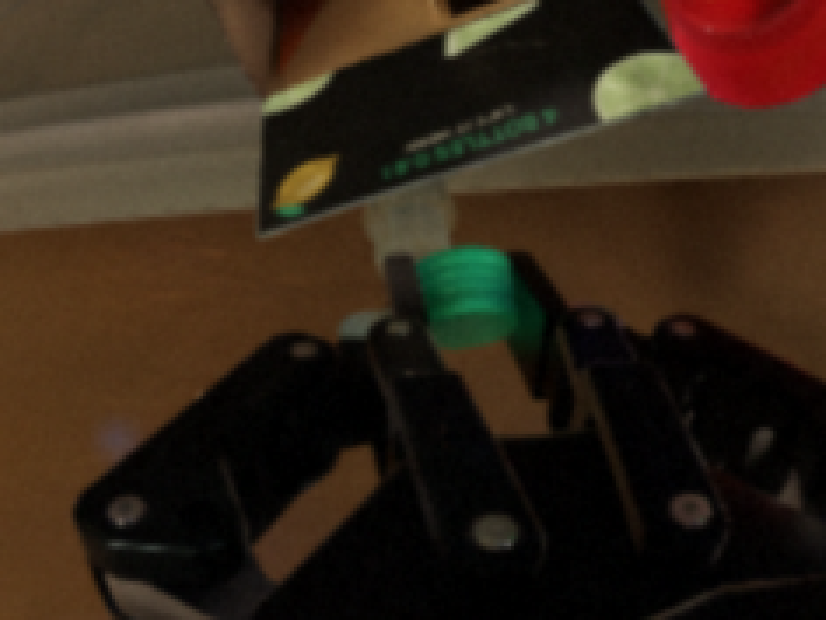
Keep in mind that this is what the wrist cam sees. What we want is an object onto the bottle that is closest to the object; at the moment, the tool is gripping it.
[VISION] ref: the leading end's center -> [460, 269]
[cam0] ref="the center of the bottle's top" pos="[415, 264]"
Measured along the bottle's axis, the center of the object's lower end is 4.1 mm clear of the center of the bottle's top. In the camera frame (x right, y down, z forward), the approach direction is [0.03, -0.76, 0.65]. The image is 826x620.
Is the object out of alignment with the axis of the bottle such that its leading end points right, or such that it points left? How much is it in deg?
1° right
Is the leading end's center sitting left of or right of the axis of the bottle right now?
right
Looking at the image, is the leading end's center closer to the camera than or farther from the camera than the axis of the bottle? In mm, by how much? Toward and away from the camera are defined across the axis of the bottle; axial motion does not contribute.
0.6 mm closer
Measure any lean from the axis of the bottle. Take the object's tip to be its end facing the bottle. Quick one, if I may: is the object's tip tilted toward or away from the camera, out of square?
Toward
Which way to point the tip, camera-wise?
Away from the camera.
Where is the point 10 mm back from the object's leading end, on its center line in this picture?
[464, 306]
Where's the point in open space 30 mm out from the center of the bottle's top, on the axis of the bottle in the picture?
[426, 366]
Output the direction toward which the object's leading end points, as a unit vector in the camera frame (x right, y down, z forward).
[0.00, -0.88, 0.48]
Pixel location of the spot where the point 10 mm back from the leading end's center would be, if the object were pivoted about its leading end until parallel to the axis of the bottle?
[465, 301]
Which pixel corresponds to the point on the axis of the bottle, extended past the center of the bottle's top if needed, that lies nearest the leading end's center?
[416, 276]
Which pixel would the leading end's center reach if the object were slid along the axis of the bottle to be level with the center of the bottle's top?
[458, 256]
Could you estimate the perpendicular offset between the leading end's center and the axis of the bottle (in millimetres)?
11.0
